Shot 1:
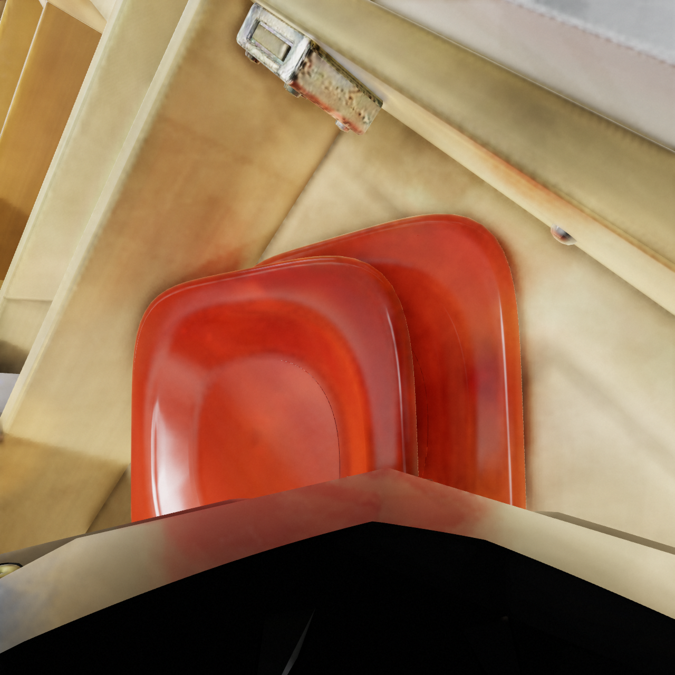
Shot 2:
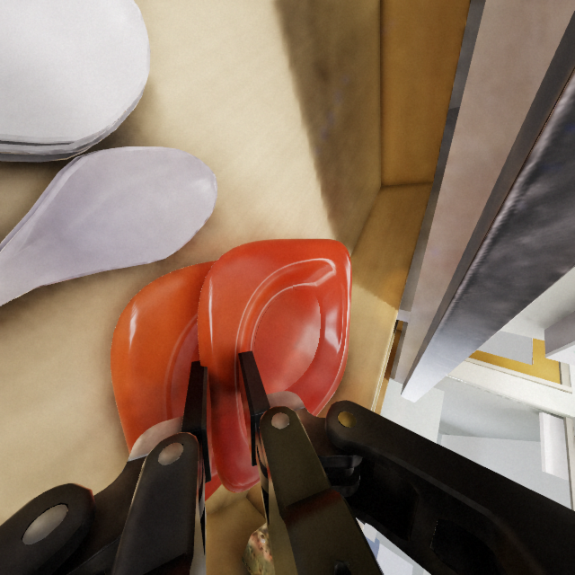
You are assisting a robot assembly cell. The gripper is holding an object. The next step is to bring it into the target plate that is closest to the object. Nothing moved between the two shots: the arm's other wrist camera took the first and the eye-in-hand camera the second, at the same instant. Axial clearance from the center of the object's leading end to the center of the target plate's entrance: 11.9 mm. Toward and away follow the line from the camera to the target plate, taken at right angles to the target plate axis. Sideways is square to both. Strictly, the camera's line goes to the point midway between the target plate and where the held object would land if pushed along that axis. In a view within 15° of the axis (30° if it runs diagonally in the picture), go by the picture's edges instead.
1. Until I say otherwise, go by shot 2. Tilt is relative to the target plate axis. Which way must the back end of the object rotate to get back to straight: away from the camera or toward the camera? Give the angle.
Away from the camera, 8°
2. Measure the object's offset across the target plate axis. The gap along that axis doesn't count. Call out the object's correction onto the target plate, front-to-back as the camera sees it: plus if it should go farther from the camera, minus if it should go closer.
-7.3 mm
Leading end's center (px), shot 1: [264, 452]
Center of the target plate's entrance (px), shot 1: [323, 419]
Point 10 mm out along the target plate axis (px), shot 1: [306, 419]
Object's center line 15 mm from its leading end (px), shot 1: [237, 458]
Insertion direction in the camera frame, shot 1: [0.65, 0.13, 0.75]
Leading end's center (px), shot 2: [292, 339]
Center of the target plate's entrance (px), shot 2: [261, 363]
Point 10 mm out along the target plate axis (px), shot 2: [272, 368]
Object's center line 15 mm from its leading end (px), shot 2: [308, 345]
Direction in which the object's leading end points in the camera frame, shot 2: [-0.76, -0.13, 0.64]
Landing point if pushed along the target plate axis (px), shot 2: [280, 334]
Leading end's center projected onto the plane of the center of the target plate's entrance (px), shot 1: [285, 451]
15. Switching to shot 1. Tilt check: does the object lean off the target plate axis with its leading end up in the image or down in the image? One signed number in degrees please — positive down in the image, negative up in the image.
-6
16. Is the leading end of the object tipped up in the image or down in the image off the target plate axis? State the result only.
Up
